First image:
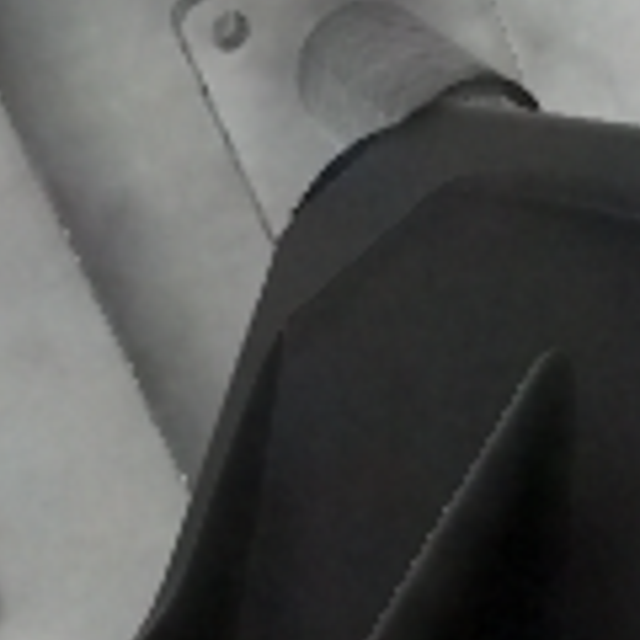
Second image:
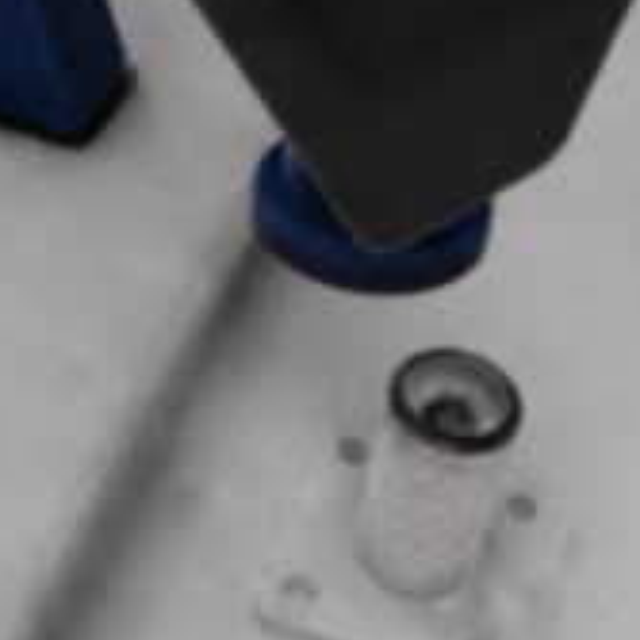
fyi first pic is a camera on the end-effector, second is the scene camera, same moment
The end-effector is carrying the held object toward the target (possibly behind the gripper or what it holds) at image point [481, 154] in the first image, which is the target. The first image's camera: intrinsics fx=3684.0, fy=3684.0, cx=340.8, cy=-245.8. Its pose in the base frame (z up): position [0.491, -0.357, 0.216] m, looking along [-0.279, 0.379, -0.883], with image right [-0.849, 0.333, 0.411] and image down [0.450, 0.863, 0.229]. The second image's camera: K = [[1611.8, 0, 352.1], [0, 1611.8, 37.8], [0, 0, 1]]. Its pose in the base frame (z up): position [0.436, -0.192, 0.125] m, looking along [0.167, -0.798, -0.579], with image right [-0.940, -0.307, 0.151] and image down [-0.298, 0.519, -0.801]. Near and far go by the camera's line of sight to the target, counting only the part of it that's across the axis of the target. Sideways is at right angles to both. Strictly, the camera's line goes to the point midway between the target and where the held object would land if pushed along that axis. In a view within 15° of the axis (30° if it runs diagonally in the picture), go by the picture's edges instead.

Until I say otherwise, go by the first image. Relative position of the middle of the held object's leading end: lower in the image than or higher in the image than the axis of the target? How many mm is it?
lower, 6 mm
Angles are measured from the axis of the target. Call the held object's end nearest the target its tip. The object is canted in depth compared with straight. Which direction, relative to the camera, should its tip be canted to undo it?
Toward the camera
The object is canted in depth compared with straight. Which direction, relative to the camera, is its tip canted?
Away from the camera
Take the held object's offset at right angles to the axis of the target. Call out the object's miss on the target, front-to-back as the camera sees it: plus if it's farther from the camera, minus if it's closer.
-5 mm
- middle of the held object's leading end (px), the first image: (417, 256)
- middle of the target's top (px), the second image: (457, 395)
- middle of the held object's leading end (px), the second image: (368, 227)
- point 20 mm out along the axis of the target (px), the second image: (526, 148)
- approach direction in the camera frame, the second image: [-0.15, 0.80, 0.58]
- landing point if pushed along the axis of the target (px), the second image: (346, 332)
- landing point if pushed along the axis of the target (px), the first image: (342, 196)
